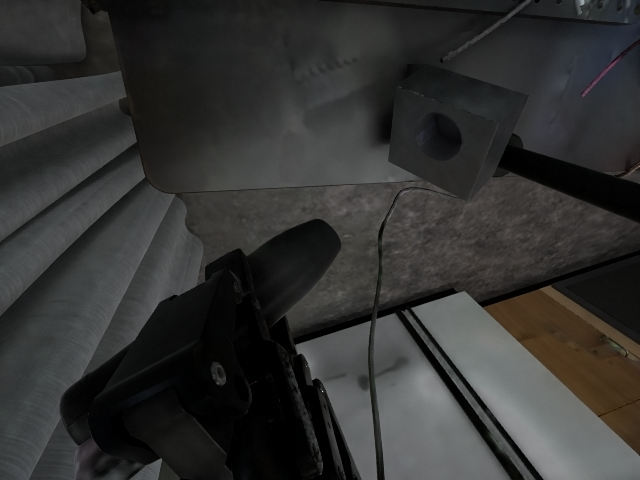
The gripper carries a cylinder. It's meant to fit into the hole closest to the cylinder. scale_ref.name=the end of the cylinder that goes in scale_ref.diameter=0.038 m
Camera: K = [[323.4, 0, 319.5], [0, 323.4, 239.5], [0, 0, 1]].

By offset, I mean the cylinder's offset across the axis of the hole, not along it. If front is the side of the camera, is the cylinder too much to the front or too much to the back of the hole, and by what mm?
Too much to the front, 11.0 mm.
